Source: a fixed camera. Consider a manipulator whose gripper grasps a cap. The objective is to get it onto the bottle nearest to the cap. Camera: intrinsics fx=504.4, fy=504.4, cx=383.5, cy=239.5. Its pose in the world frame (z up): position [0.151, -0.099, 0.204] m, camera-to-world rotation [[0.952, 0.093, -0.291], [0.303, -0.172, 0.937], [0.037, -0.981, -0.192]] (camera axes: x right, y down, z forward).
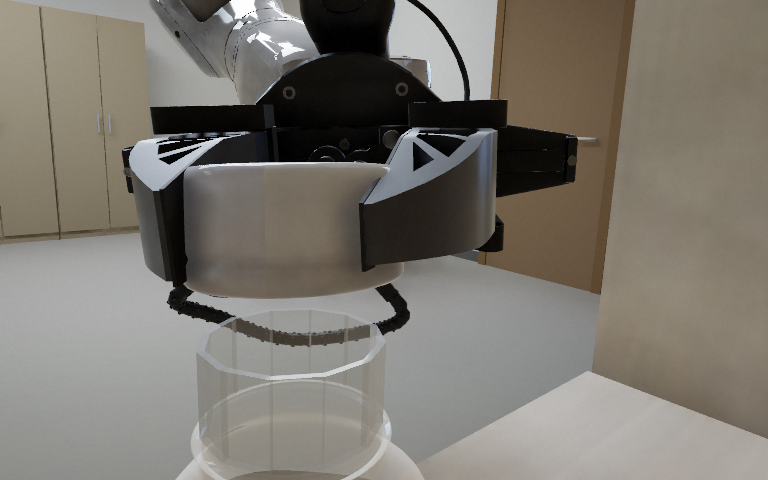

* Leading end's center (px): [296, 275]
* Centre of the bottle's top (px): [294, 337]
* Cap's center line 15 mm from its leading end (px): [293, 196]
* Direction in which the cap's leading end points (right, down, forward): [0.02, 0.99, 0.11]
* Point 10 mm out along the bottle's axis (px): [294, 287]
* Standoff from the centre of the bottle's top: 11.8 mm
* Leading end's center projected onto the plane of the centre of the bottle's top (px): [296, 333]
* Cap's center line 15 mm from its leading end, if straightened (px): [296, 197]

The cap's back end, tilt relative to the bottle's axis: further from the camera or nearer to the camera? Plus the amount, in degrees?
5° further

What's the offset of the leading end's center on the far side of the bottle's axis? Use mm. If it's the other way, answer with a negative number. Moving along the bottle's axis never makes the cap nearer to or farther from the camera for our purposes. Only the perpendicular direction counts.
1.9

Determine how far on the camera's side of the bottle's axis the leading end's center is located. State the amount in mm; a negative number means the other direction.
-1.9

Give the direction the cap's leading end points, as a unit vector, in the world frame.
[0.07, -0.06, -1.00]

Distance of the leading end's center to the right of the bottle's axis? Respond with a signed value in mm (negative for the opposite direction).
0.4

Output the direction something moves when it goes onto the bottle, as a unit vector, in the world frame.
[0.00, 0.00, -1.00]

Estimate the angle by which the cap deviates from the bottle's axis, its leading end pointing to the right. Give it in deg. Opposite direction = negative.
2

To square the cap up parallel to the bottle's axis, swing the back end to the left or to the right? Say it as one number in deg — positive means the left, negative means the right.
-2
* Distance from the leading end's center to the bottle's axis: 1.9 mm
